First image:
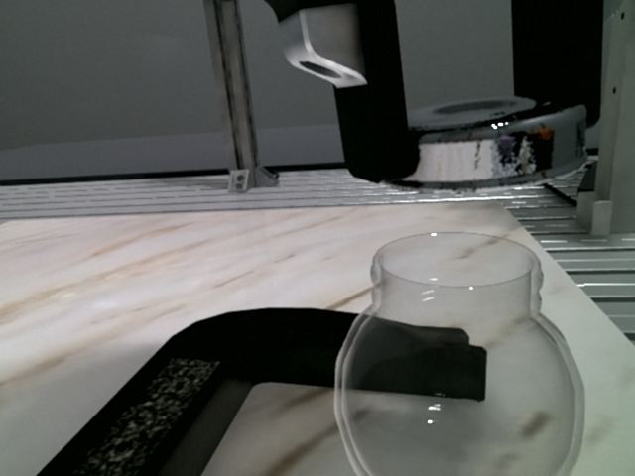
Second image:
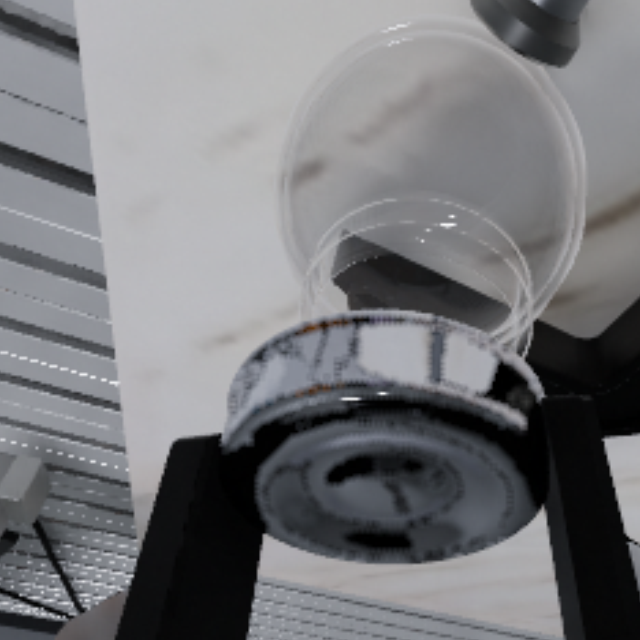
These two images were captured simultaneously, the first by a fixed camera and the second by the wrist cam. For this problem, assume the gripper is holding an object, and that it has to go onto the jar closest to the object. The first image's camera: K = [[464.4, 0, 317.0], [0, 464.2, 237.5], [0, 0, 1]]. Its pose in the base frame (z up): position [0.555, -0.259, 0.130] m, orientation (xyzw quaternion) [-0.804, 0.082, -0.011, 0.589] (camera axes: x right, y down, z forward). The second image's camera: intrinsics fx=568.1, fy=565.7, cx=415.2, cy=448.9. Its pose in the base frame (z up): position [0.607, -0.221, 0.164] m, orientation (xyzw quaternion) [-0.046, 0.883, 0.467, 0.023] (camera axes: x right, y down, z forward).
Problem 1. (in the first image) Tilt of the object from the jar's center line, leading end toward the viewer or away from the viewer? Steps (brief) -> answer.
If it were straight, the object would be seen about 80° from end-on
It's seen about 77° from end-on
Its rear end leans 80 - 77 = 3° toward the viewer, so its leading end points away from the viewer
So: away

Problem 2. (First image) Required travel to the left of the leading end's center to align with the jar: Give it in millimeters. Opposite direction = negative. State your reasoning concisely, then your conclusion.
Leading end at (472, 166), jar at (452, 255)
Gap along the axis ≈ 27.5 mm
Pushed straight on, it lands at (470, 263)
Its miss has a component of 17.8 px to the right
Scale that way ≈ 3.62 px/mm
Offset = 17.8 / 3.62 = 4.9 mm
So: 4.9

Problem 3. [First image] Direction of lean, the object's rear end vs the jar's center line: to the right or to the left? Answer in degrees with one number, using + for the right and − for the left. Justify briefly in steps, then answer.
Leading end at (472, 166)
10 mm back along its center line: (471, 128)
If it were straight, that would be at (473, 127)
The difference has a component of 2.3 px to the left
At about 4.09 px/mm, that's 2.3 / 4.09 = 0.6 mm
Its rear end leans asin(0.6 / 10) = 3° that way, so its leading end points to the right
So: -3

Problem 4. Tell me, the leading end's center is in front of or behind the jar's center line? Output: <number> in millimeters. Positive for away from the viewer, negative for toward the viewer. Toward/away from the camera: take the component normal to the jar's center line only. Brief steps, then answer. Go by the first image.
The first image: leading end at (472, 166), jar at (452, 255)
The second image: leading end at (389, 428), jar at (413, 343)
Let g be the gap along the axis, d the offset away from the first image's camera, and s the offset to the right in the first image
s ≈ 4.9 mm
In the first image it looks 23.8 mm out along the axis: 0.94 g + 0.35 d - 0.01 s = 23.8
In the second image it looks -2.3 mm across the axis (right is positive): -0.4 d - 0.92 s = -2.3
Solving: g = 27.4 mm, d = -5.5 mm
So: -5.5
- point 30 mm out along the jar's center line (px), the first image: (453, 154)
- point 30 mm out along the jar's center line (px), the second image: (398, 464)
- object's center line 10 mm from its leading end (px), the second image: (386, 478)
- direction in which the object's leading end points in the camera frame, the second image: [0.01, -0.82, 0.58]
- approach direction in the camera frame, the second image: [0.08, -0.82, 0.56]
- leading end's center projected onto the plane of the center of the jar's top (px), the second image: (404, 316)
